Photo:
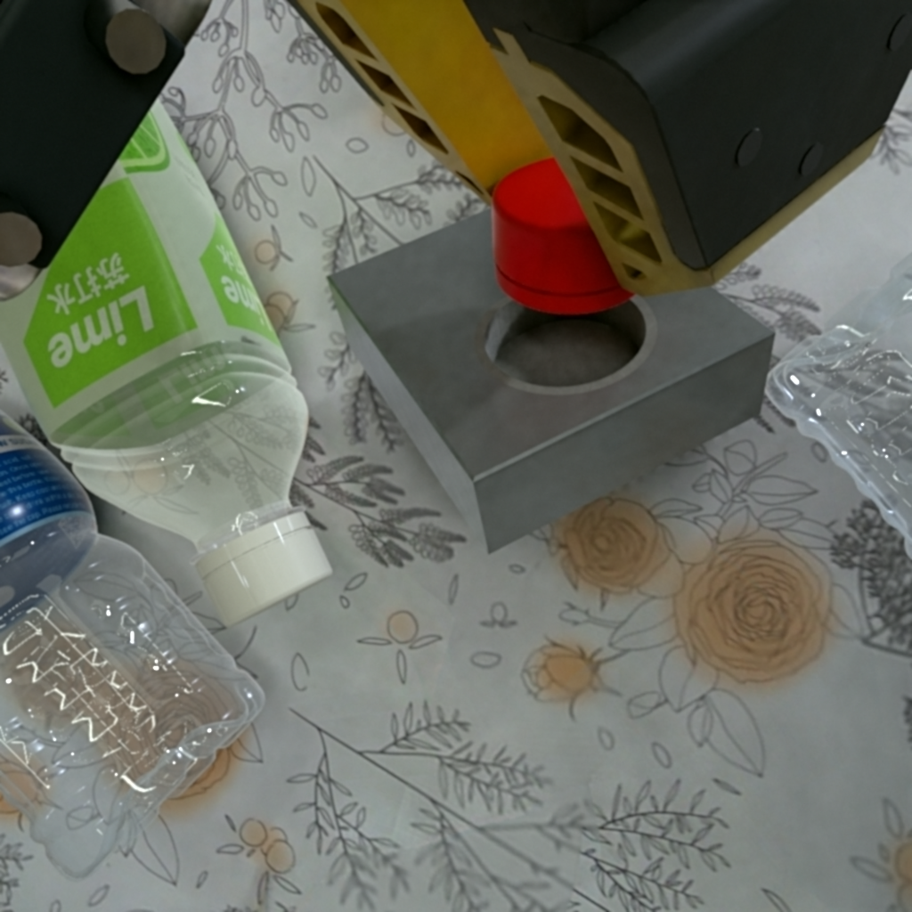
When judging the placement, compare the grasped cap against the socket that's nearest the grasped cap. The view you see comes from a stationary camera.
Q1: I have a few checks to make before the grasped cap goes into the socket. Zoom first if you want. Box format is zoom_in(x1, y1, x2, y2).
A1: zoom_in(380, 90, 740, 450)
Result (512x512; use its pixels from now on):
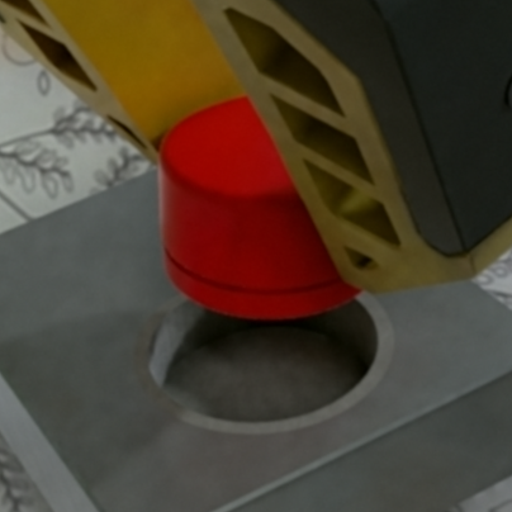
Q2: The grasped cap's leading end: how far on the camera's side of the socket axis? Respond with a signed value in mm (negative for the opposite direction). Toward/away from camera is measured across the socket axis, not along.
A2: -5.4
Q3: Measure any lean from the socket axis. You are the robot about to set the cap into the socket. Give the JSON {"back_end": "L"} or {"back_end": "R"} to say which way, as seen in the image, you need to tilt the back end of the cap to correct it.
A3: {"back_end": "L"}
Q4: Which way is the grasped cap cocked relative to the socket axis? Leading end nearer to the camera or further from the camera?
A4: nearer
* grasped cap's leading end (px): (272, 255)
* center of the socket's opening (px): (261, 343)
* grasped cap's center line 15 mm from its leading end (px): (274, 153)
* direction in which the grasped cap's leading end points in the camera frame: [0.09, 0.69, 0.71]
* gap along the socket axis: 10.7 mm
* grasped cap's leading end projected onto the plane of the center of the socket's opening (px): (275, 317)
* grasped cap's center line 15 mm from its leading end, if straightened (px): (266, 156)
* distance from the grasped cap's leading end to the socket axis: 5.9 mm
